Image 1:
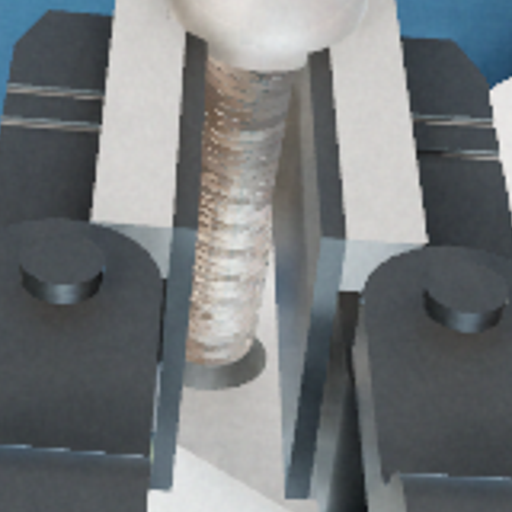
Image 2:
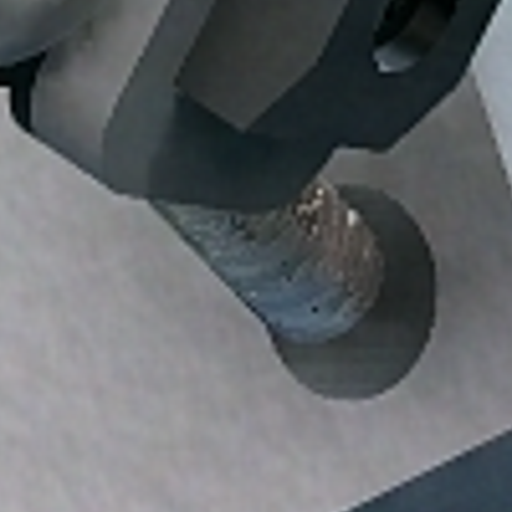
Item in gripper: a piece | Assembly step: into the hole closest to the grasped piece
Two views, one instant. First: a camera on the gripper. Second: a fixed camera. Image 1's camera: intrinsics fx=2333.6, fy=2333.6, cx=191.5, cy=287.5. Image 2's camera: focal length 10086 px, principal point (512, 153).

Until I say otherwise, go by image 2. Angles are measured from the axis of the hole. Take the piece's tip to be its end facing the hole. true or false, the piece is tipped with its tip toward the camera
false
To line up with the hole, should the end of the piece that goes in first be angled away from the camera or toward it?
toward
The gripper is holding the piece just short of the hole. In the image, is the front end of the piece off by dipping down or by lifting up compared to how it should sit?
down
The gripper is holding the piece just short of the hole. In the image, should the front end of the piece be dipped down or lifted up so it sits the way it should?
up
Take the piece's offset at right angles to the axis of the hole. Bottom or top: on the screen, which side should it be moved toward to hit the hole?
bottom
